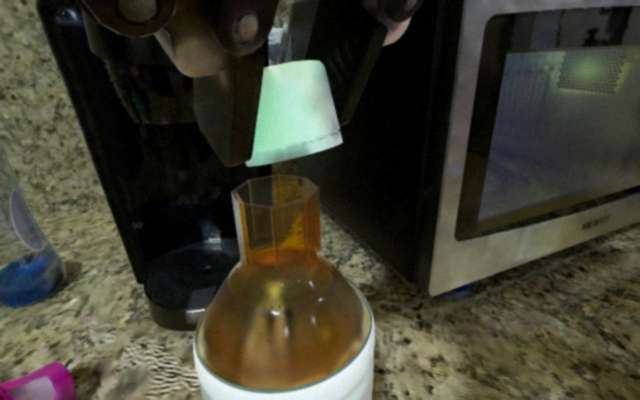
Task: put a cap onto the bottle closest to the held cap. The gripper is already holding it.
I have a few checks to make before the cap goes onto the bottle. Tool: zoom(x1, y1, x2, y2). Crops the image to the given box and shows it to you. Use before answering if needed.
zoom(200, 30, 410, 240)
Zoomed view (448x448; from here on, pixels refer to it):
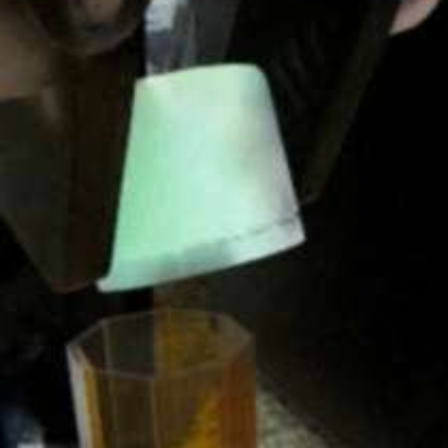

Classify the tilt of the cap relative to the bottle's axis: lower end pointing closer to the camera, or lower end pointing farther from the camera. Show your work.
If it were straight, the cap would be seen about 73° from end-on
It's seen about 85° from end-on
Its rear end leans 85 - 73 = 12° farther from the camera, so its lower end points closer to the camera
So: closer

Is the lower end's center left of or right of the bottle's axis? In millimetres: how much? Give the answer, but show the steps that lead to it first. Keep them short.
Lower end at (202, 263), bottle at (160, 340)
Gap along the axis ≈ 9.2 mm
Pushed straight on, it lands at (206, 321)
Its miss has a component of 46.8 px right
Scale that way ≈ 6.78 px/mm
Offset = 46.8 / 6.78 = 6.9 mm
So: 6.9 mm right

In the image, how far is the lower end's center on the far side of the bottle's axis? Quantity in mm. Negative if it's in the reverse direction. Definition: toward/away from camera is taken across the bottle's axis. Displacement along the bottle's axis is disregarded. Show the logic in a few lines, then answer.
Lower end at (202, 263), bottle at (160, 340)
Gap along the axis ≈ 9.2 mm
Pushed straight on, it lands at (206, 321)
Its miss has a component of 15.7 px farther from the camera
Scale that way ≈ 2.52 px/mm
Offset = 15.7 / 2.52 = 6.2 mm
So: 6.2

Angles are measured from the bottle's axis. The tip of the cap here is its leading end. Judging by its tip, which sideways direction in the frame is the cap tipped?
Right

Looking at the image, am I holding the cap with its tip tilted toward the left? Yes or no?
No

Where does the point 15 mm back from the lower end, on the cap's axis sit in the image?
(177, 160)

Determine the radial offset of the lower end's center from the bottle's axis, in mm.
9.3
